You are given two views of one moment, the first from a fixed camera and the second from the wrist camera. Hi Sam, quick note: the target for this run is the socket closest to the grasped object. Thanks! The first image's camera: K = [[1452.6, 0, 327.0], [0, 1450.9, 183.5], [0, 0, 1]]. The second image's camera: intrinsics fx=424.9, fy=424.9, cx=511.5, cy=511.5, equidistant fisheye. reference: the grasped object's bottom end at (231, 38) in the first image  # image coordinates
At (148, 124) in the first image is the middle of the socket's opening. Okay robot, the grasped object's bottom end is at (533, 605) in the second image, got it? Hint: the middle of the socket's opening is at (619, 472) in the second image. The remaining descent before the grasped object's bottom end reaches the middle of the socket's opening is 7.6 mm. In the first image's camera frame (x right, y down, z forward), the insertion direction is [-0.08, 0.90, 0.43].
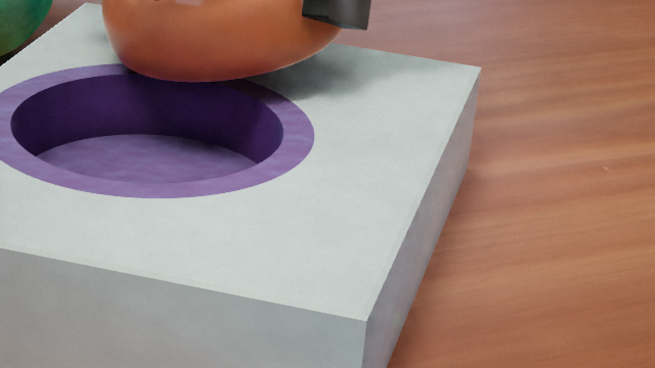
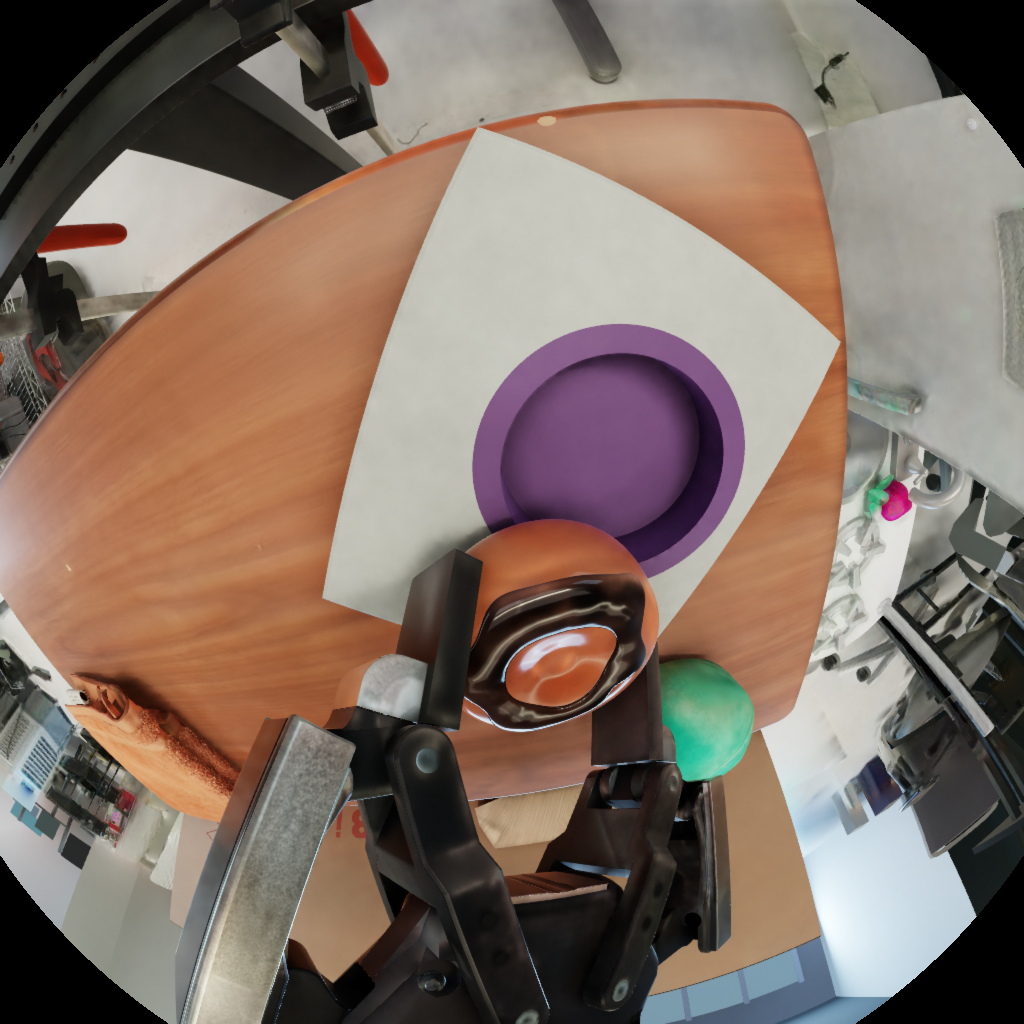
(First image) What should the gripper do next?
Swing the grasped object's rear end 11.5 degrees right, pivoting on its leading end. Shift the grasped object 18.7 mm left and 39.5 mm toward the camera. Then push it straight in.
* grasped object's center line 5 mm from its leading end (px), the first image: (228, 19)
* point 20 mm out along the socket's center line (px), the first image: (151, 41)
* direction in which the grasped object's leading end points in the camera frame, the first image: [0.12, 0.88, 0.46]
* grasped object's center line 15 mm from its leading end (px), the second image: (549, 642)
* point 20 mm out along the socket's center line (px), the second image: (641, 507)
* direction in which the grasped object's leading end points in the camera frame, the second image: [-0.23, -0.46, 0.86]
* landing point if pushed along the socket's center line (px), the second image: (531, 589)
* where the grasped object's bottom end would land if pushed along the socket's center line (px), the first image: (229, 65)
